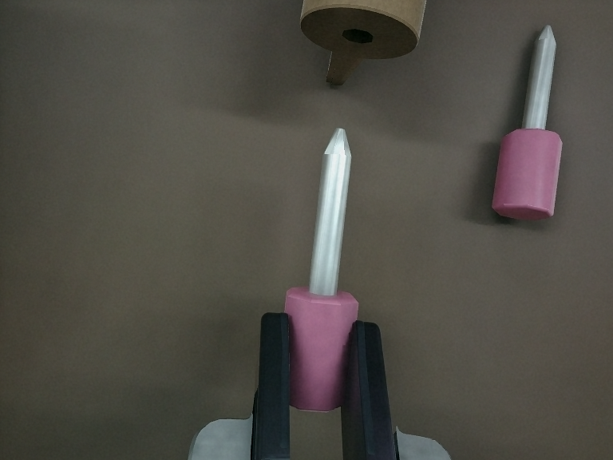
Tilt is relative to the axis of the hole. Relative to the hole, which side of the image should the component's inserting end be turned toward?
Right
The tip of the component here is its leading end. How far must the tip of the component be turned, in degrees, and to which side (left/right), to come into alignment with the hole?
4 degrees, right
